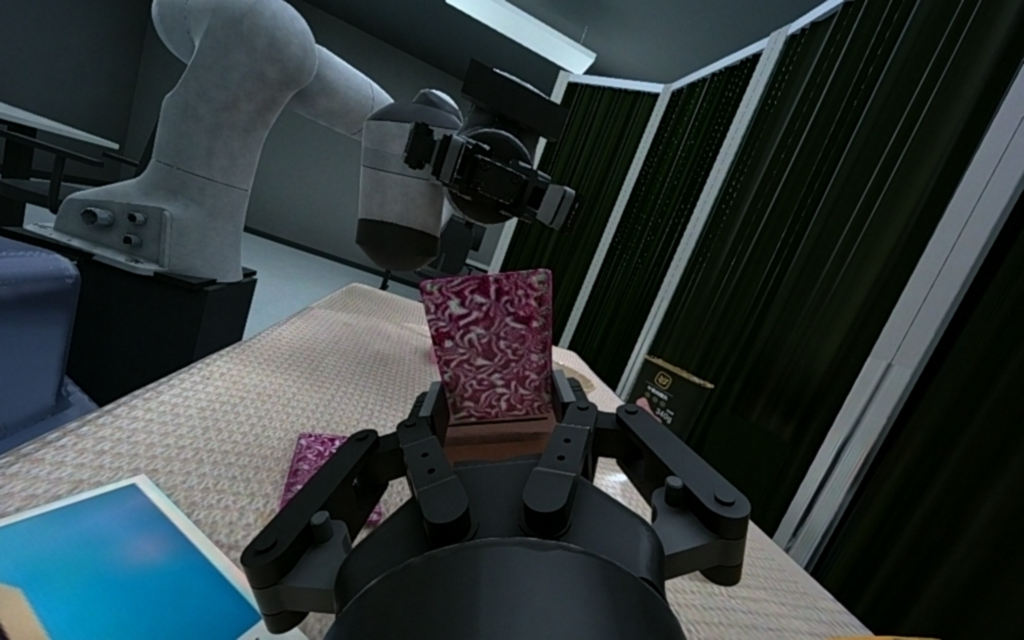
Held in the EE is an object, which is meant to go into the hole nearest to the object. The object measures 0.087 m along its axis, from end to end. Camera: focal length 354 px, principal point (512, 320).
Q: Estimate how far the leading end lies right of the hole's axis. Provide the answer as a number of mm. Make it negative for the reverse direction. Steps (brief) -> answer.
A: Leading end at (502, 417), hole at (497, 422)
Gap along the axis ≈ 6.4 mm
Pushed straight in, it lands at (502, 424)
Its miss has a component of 5.1 px right
Scale that way ≈ 1.76 px/mm
Offset = 5.1 / 1.76 = 2.9 mm
=> 2.9

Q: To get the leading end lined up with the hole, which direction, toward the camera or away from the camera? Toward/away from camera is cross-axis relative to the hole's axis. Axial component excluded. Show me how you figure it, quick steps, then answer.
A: Leading end at (502, 417), hole at (497, 422)
Gap along the axis ≈ 6.4 mm
Pushed straight in, it lands at (502, 424)
Its miss has a component of 2.5 px toward the camera
Scale that way ≈ 1.52 px/mm
Offset = 2.5 / 1.52 = 1.6 mm
=> away

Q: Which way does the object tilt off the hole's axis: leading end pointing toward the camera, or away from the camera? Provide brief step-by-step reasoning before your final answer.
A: Leading end at (502, 417)
50 mm back along its center line: (493, 345)
If it were straight, that would be at (498, 354)
The difference has a component of 10.1 px away from the camera
At about 1.48 px/mm, that's 10.1 / 1.48 = 6.8 mm
Its tail end leans asin(6.8 / 50) = 8° that way, so its leading end points toward the camera
=> toward

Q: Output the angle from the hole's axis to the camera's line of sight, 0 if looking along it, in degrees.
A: 34°

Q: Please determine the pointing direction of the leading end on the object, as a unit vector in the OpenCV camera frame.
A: [0.07, 0.84, 0.53]
